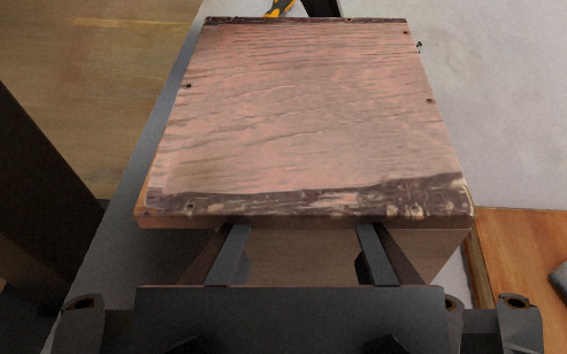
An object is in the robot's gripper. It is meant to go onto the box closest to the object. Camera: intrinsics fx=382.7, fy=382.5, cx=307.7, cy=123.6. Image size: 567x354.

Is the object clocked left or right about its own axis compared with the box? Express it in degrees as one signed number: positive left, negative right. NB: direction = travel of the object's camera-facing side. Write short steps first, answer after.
Across its bottom, its midline runs from (182, 104) to (428, 105)
Matched to the box, that would run from (182, 104) to (428, 105)
So it's rolled about 0°
Answer: 0
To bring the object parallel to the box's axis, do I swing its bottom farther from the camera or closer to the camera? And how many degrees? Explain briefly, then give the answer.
Bottom at (305, 104)
10 mm back along its center line: (306, 91)
If it were straight, that would be at (306, 92)
The difference has a component of 1.0 px farther from the camera
At about 1.2 px/mm, that's 1.0 / 1.2 = 0.8 mm
Its upper end leans asin(0.8 / 10) = 5° that way, so its bottom points closer to the camera
Answer: 5 degrees farther
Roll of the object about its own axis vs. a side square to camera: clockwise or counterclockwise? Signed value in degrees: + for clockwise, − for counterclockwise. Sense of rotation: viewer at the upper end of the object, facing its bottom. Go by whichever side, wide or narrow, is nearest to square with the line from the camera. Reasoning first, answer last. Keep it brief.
Across its bottom, its midline runs from (182, 104) to (428, 105)
Square to the camera, that would run from (183, 103) to (428, 105)
So it's rolled about 0°
Answer: 0
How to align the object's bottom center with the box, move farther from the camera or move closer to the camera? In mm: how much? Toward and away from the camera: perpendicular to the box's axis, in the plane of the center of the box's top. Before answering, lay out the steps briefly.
Bottom at (305, 104), box at (336, 119)
Gap along the axis ≈ 37.6 mm
Pushed straight on, it lands at (305, 142)
Its miss has a component of 25.4 px closer to the camera
Scale that way ≈ 1.1 px/mm
Offset = 25.4 / 1.1 = 23.1 mm
Answer: 23.1 mm farther
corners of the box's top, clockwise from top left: (244, 44), (417, 46), (472, 230), (212, 229)
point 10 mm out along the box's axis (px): (337, 109)
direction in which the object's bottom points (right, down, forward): [-0.01, 0.71, 0.70]
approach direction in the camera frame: [-0.01, 0.65, 0.76]
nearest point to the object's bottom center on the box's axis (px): (339, 80)
